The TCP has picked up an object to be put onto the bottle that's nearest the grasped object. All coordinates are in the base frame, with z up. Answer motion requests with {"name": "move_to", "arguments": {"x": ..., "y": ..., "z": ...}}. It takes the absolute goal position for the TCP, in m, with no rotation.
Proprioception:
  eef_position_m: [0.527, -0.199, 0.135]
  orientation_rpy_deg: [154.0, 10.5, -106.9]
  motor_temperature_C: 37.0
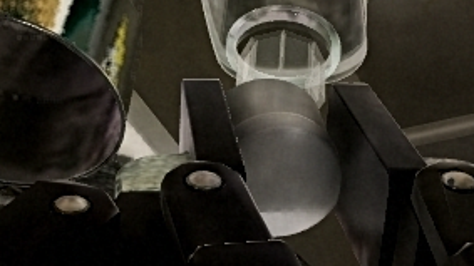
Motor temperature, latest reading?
37.0 C

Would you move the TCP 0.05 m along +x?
{"name": "move_to", "arguments": {"x": 0.577, "y": -0.199, "z": 0.135}}
